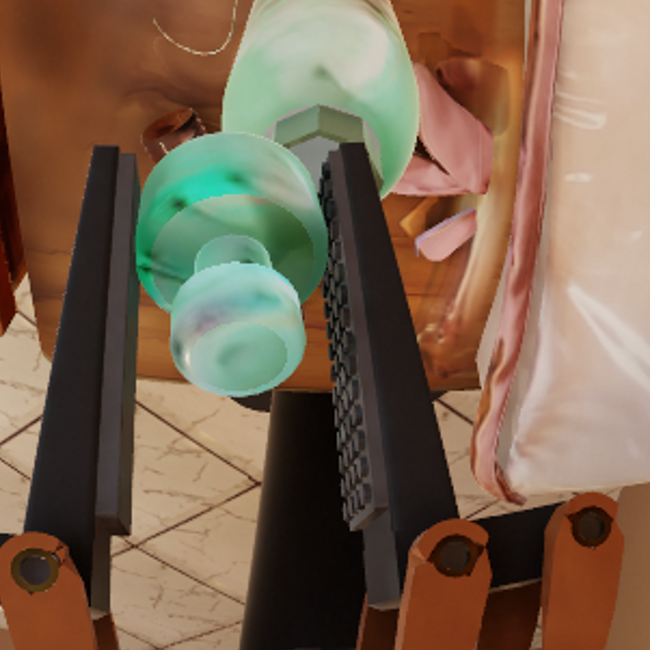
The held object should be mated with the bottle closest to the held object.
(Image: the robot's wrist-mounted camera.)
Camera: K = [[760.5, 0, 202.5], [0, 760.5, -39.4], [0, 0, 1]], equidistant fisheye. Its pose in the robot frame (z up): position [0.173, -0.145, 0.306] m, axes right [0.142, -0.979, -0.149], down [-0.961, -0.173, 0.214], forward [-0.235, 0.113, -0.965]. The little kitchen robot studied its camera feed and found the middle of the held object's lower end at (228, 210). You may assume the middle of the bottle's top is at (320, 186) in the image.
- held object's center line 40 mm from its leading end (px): (238, 348)
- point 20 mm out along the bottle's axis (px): (319, 234)
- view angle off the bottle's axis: 29.2°
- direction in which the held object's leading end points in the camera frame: [-0.01, -0.21, 0.98]
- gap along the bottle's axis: 26 mm
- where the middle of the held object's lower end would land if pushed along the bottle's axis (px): (242, 149)
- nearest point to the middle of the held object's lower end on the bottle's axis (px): (318, 251)
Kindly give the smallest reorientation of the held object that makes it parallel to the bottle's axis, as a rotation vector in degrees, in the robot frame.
[-9, -2, 0]
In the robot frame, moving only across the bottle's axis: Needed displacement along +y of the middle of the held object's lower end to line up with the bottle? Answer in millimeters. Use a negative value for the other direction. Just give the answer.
-19
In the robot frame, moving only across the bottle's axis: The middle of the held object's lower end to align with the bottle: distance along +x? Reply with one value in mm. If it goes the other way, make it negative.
-6
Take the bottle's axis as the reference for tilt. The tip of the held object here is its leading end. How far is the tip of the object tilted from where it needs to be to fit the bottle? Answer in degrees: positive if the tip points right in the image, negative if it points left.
-8.9°
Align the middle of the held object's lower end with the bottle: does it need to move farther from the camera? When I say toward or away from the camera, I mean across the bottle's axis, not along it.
yes
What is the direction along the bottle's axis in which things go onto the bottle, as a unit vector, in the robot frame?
[0.00, 0.00, -1.00]
